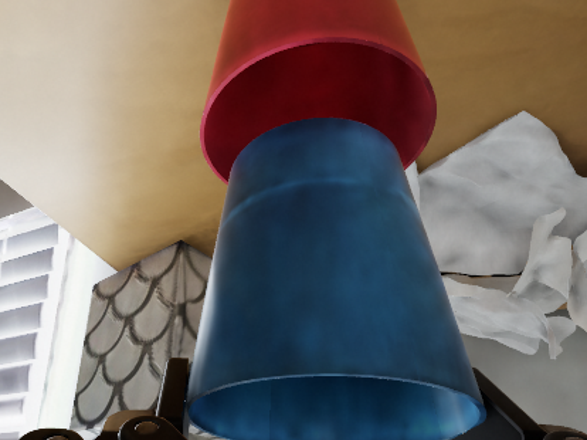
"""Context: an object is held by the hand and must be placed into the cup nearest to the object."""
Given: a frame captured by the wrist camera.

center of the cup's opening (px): x=312, y=137
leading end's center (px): x=312, y=178
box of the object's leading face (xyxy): [229, 116, 400, 226]
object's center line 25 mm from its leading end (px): x=315, y=240
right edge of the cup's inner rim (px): x=431, y=123
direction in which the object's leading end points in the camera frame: [0.07, -0.88, 0.47]
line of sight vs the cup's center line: 47°
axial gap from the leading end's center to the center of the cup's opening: 11.0 mm
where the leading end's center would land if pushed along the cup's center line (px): x=310, y=154

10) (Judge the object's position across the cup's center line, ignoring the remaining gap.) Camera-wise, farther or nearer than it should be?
Farther

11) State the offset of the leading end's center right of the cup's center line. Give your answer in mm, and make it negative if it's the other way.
-1.0

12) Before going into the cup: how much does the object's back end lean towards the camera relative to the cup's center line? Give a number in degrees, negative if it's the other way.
0

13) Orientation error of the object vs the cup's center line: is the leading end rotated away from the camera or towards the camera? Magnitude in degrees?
0°
